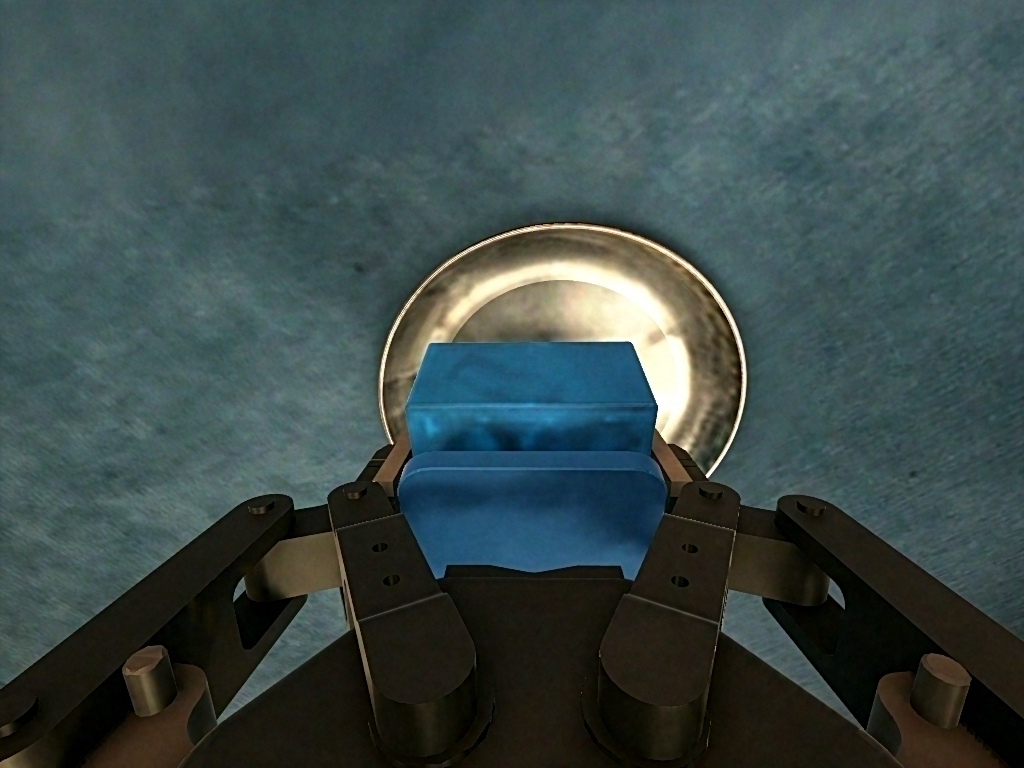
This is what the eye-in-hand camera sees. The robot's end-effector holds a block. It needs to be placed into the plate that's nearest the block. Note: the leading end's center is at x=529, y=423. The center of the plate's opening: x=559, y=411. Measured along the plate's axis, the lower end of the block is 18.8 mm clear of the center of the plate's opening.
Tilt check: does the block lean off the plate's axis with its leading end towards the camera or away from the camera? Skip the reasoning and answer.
Towards

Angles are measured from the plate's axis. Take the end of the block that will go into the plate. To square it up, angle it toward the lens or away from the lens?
Away from the lens

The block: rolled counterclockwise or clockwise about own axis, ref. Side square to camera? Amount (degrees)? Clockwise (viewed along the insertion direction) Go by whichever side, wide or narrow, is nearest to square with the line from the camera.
0°

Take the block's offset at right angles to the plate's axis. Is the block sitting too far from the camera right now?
No

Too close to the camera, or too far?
Too close.
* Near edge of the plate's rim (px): x=552, y=228
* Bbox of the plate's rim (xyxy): [383, 230, 741, 540]
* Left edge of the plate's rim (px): x=385, y=419
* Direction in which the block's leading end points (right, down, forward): [0.03, -0.53, 0.85]
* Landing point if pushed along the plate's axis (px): x=529, y=396
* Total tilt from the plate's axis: 4°
